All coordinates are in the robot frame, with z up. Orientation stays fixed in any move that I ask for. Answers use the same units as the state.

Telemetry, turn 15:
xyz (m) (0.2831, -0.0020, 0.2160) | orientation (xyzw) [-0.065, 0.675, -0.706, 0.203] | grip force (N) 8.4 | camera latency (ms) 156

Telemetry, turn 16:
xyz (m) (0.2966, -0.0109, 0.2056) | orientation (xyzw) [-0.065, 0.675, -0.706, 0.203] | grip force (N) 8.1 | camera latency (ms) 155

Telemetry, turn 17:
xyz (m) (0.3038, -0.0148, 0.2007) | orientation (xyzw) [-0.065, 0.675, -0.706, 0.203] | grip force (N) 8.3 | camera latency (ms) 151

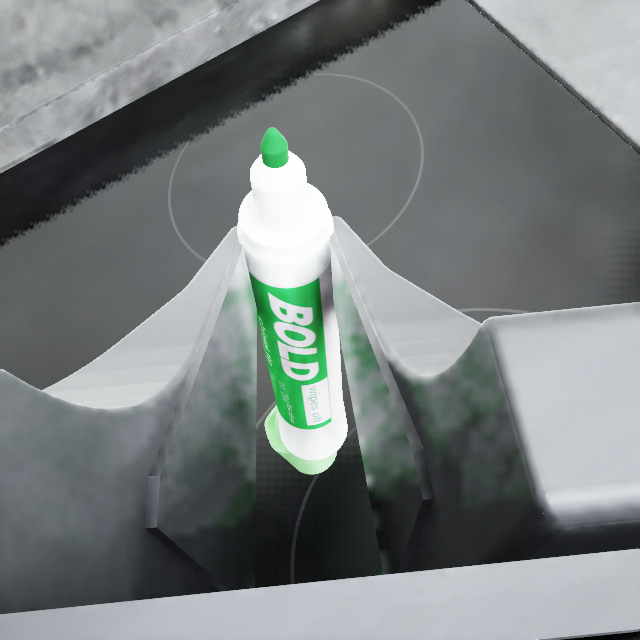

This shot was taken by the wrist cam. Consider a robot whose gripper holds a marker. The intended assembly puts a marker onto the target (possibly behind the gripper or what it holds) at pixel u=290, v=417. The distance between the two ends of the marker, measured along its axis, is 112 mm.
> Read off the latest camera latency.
151 ms
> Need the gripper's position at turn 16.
(0.2966, -0.0109, 0.2056)
